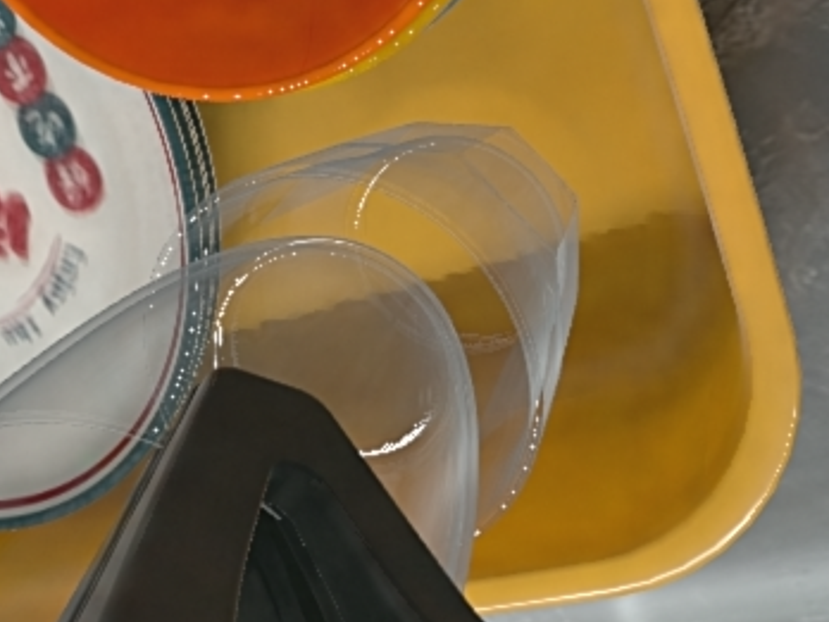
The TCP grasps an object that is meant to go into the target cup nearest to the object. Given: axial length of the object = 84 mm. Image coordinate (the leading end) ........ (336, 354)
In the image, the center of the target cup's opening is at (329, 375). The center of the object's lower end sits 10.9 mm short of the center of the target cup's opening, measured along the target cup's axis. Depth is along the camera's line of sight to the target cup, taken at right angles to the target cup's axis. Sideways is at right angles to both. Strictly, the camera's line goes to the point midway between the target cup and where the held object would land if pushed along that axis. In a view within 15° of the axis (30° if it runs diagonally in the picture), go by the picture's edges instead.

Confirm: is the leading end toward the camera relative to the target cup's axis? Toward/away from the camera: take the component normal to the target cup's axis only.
Yes
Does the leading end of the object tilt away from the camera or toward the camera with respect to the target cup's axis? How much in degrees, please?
0°
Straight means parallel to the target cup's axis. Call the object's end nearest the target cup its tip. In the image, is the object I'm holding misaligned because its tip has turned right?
No
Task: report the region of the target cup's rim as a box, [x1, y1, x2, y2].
[153, 177, 529, 558]
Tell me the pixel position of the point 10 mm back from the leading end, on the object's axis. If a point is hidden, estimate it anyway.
(318, 382)
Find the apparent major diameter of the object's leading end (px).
262 px
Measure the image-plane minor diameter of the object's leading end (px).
217 px
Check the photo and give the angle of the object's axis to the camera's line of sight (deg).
34°
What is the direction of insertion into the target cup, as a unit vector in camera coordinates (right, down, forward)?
[0.39, -0.26, 0.89]
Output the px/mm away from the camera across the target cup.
4.3
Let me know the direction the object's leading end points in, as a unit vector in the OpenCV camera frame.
[0.31, -0.34, 0.89]
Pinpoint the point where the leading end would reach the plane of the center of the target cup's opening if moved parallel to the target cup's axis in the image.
(359, 332)
